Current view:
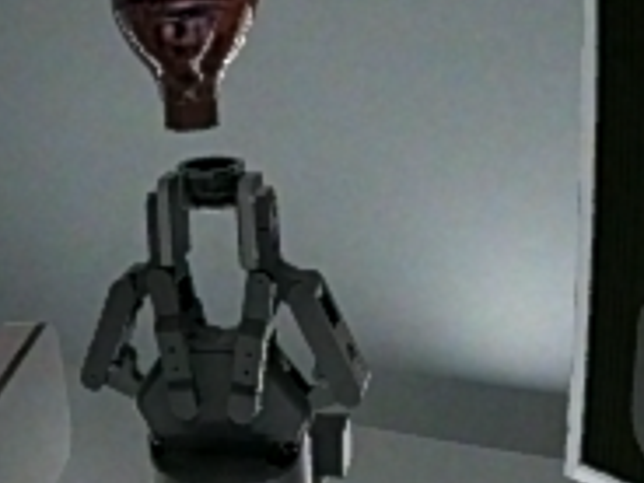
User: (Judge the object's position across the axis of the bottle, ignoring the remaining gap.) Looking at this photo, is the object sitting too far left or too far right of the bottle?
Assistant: It's sitting too far right.

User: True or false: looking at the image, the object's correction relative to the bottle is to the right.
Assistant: False
